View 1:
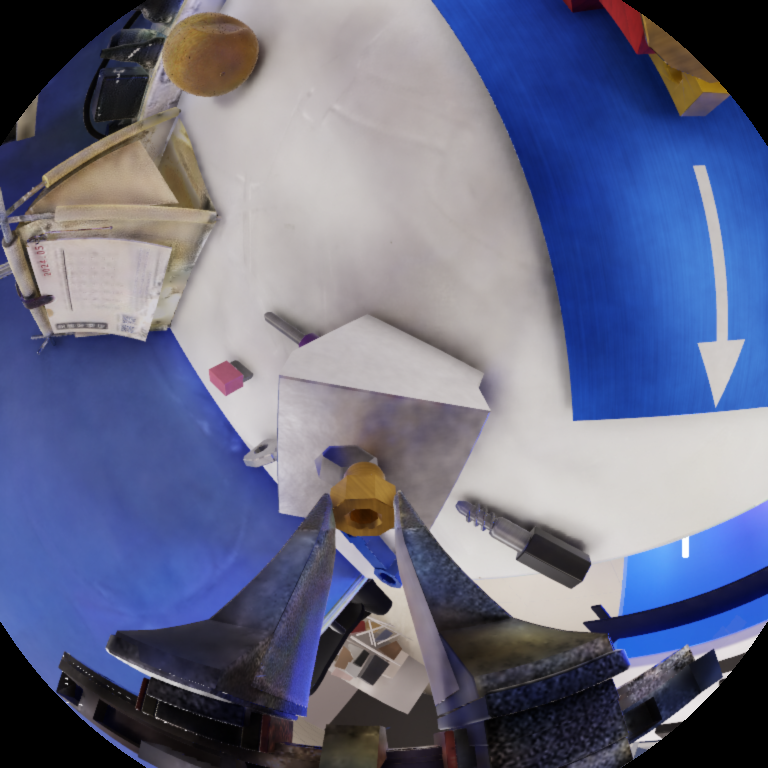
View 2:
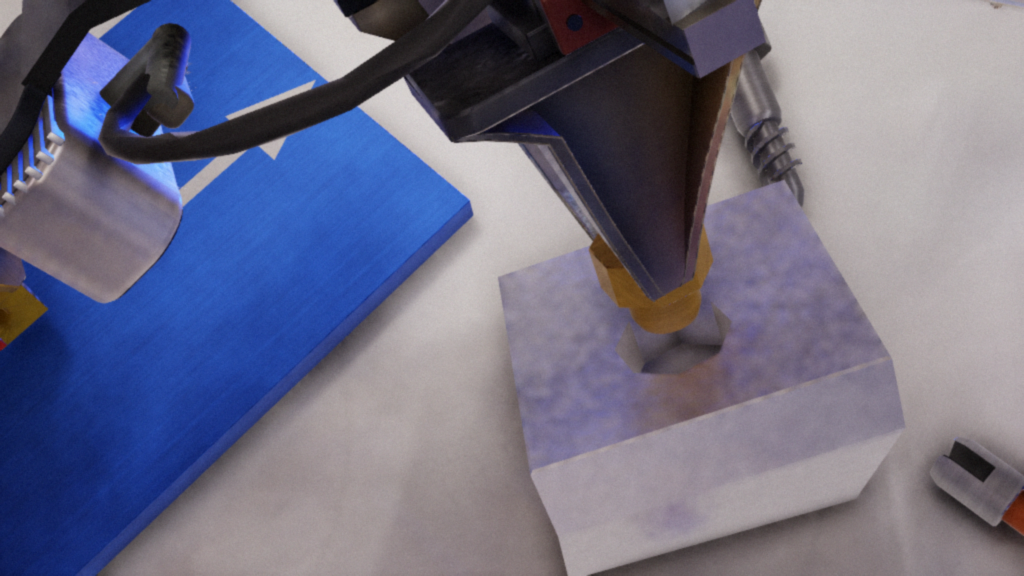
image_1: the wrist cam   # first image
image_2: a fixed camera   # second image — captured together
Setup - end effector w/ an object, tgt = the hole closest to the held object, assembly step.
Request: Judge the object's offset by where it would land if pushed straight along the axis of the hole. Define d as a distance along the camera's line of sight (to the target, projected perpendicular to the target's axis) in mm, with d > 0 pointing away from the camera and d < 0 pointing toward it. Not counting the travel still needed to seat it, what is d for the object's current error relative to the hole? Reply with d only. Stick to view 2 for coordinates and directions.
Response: 7.1
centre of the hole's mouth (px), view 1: x=346, y=468
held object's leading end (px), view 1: x=364, y=473
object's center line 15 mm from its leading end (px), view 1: x=363, y=503
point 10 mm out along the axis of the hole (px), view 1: x=345, y=487
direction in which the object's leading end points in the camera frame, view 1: [-0.03, -0.51, 0.86]
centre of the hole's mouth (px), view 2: x=672, y=335
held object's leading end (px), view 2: x=668, y=314
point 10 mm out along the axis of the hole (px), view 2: x=661, y=300
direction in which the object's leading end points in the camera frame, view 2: [0.30, 0.79, 0.54]
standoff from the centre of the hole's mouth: 0.4 mm
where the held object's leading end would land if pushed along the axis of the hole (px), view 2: x=669, y=316
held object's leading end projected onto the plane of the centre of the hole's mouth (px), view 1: x=364, y=472
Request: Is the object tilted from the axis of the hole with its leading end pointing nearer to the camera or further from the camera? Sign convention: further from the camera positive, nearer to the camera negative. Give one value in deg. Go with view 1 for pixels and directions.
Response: -1
